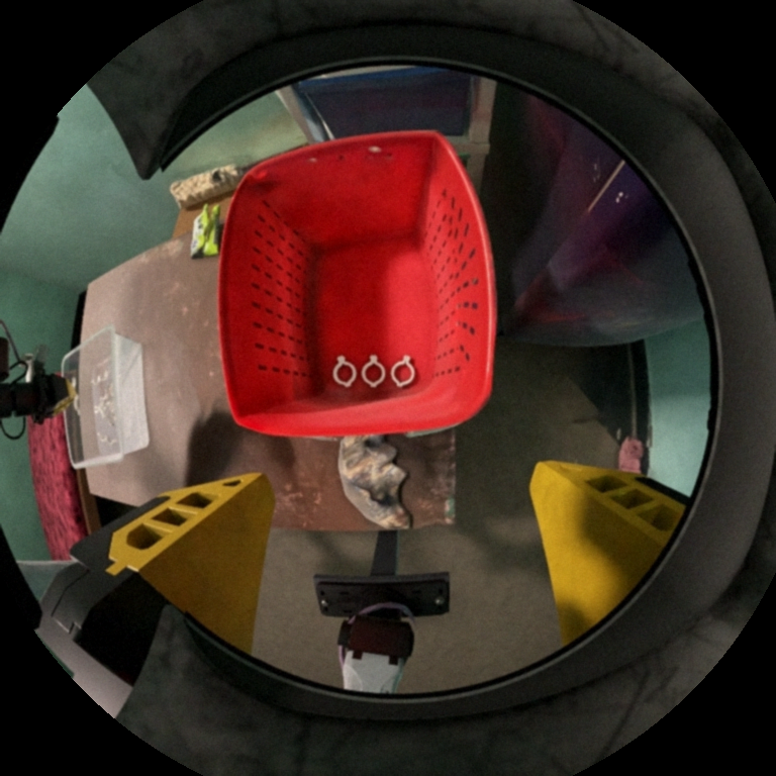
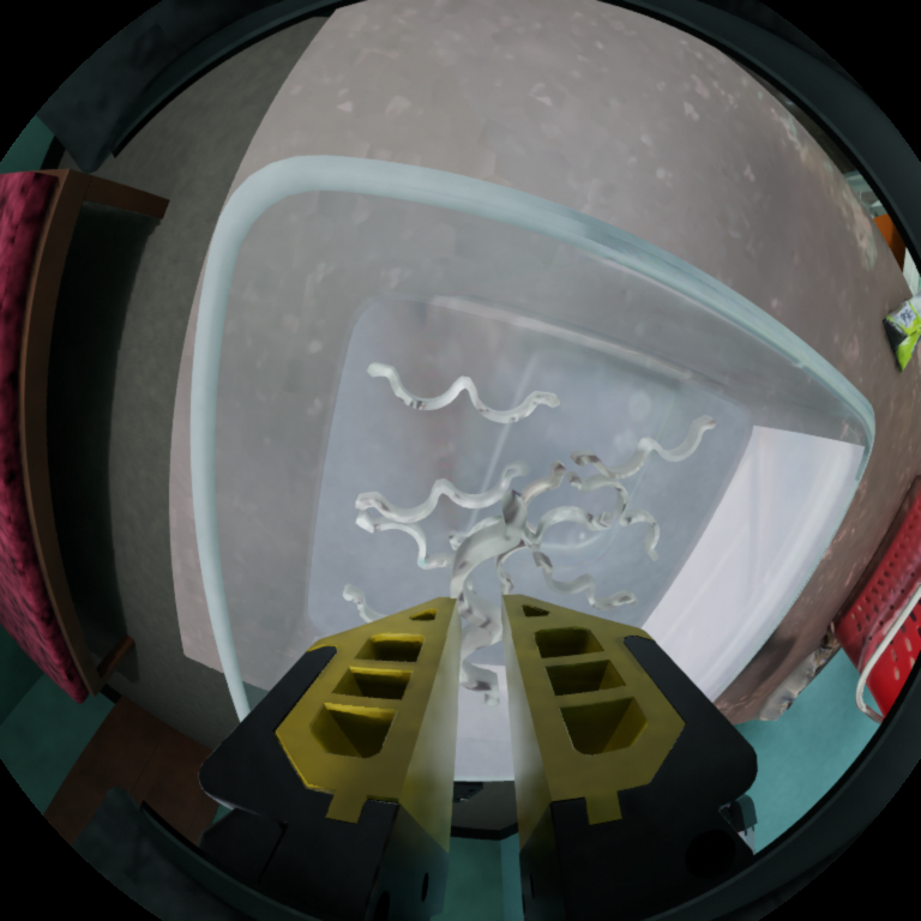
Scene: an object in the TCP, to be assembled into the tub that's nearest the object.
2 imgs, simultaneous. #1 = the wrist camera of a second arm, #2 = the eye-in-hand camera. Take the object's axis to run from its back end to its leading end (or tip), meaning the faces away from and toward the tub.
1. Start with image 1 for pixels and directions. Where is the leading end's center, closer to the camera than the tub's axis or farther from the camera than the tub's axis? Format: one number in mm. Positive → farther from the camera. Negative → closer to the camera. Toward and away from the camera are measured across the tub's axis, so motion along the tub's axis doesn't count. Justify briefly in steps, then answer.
Image 1: leading end at (77, 397), tub at (85, 401)
Image 2: leading end at (479, 613), tub at (571, 653)
Let g be the gap along the axis, d the offset away from image 1's camera, and s the offset downward in image 1
s ≈ -8.6 mm
In image 1 it looks 19.2 mm out along the axis: 0.88 g + 0.48 d = 19.2
In image 2 it looks -18.8 mm out along the axis: 0.82 g - 0.42 d + 0.39 s = -18.8
Solving: g = 0.9 mm, d = 38.4 mm
So: +38.4
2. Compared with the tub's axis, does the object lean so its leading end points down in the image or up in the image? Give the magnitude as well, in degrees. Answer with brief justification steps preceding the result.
Leading end at (77, 397)
10 mm back along its center line: (73, 397)
If it were straight, that would be at (73, 397)
The difference has a component of 0.2 px down in the image
At about 0.53 px/mm, that's 0.2 / 0.53 = 0.4 mm
Its back end leans asin(0.4 / 10) = 2° that way, so its leading end points up in the image
So: 2 deg up
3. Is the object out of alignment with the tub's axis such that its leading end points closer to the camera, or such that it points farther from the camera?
closer
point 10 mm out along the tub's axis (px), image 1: (81, 401)
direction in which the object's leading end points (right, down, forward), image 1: [0.10, -0.02, 0.99]
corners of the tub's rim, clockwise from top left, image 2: (241, 181), (877, 427), (651, 757), (261, 742)
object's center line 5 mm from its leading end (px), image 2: (480, 626)
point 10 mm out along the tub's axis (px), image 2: (579, 676)
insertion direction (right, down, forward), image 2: [-0.05, -0.37, 0.93]
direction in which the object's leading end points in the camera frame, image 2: [0.01, -0.39, 0.92]
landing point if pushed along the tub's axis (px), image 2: (479, 610)
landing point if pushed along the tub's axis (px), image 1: (77, 397)
